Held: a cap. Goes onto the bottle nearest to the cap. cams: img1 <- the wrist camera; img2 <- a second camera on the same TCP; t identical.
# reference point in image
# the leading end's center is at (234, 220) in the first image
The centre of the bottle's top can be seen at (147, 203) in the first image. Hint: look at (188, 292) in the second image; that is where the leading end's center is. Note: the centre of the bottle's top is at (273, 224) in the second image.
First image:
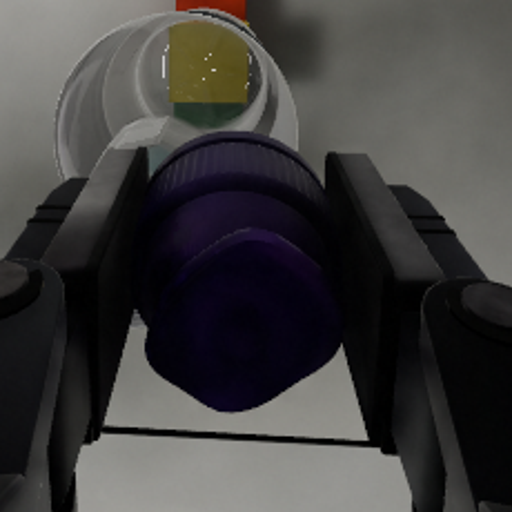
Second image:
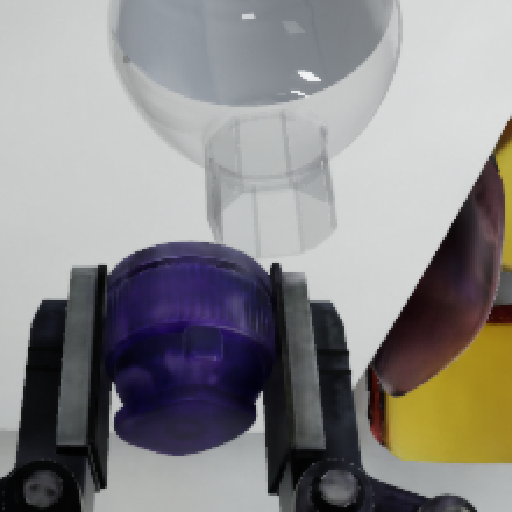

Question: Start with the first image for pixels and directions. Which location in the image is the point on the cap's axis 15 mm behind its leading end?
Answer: (235, 270)
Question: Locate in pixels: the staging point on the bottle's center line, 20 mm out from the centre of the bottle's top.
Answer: (129, 247)
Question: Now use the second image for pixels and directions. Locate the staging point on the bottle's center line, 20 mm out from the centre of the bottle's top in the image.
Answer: (281, 314)
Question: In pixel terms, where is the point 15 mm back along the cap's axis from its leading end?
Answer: (188, 362)
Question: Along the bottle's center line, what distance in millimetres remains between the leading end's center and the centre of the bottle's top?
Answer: 14.0 mm
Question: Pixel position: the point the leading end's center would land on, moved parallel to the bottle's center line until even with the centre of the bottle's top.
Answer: (187, 231)
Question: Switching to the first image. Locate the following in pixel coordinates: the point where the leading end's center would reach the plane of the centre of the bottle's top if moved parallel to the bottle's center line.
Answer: (234, 192)
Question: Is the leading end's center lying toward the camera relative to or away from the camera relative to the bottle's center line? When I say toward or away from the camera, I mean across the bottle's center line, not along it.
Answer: toward
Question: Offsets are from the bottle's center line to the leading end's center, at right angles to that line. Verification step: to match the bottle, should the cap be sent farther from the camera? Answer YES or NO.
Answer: YES
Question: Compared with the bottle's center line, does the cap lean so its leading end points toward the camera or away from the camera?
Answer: toward
